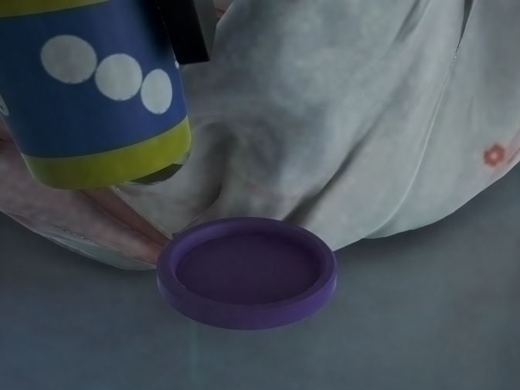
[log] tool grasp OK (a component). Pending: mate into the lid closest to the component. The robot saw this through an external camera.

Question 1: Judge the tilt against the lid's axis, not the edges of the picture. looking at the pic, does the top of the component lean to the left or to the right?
left
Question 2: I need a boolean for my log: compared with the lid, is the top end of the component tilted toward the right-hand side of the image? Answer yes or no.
no
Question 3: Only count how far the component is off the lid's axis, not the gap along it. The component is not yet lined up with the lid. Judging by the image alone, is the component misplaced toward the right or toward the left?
Toward the left
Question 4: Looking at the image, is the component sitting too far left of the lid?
Yes
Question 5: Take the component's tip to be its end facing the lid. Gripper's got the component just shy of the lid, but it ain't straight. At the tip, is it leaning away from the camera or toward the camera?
Toward
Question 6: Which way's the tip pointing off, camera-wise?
Toward the camera.
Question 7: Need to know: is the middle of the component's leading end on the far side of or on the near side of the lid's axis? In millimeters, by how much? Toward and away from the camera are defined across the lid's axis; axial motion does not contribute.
1.8 mm to the near side
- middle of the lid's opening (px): (249, 259)
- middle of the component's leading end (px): (115, 158)
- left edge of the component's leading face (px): (34, 173)
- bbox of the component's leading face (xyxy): [33, 130, 192, 191]
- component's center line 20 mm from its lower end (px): (87, 77)
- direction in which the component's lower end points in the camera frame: [0.09, 0.83, 0.55]
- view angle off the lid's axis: 57°
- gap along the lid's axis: 32.5 mm
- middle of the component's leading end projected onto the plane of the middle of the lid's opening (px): (127, 266)
